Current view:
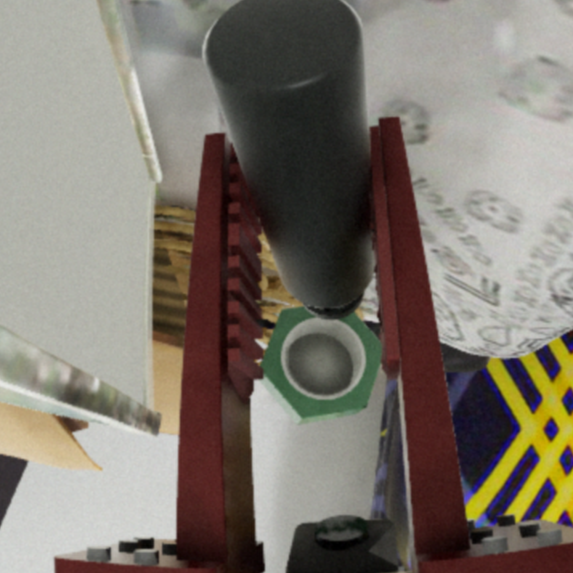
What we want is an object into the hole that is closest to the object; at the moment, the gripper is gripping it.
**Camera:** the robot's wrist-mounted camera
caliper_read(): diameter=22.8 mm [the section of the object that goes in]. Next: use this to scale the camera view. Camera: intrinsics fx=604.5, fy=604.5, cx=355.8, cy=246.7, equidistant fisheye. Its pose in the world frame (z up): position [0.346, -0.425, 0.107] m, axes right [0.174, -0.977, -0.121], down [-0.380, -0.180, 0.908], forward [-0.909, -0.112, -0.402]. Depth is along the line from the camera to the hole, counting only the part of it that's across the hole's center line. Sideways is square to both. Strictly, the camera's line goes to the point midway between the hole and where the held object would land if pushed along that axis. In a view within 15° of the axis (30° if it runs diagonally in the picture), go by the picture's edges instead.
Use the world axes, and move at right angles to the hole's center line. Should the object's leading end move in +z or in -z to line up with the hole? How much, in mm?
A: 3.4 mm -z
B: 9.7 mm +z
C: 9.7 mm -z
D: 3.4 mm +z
B
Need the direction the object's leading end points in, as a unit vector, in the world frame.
[-0.97, -0.24, 0.08]
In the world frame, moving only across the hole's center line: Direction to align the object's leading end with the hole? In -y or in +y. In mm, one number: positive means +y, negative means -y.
-3.4
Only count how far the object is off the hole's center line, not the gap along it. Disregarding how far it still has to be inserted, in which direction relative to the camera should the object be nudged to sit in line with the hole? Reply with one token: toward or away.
toward
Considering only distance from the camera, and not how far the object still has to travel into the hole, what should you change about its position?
Move it closer to the camera
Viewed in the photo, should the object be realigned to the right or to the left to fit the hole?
Right
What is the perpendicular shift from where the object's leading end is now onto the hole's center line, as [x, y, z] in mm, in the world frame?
[0.0, -3.4, 9.7]
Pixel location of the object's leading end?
[332, 291]
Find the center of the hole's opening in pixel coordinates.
[323, 357]
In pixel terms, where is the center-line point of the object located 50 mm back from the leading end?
[308, 179]
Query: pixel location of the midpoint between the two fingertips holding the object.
[307, 158]
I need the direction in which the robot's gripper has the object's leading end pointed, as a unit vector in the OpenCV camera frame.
[0.06, 0.49, 0.87]
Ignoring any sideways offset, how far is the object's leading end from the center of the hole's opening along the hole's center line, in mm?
Can't tell exactly from nearly end-on: roughly 22 to 41 mm. A side view would settle it.
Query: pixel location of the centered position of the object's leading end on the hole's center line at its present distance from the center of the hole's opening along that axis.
[340, 329]
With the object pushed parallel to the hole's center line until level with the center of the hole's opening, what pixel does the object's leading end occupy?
[317, 326]
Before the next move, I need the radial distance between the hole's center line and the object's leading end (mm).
10.2 mm
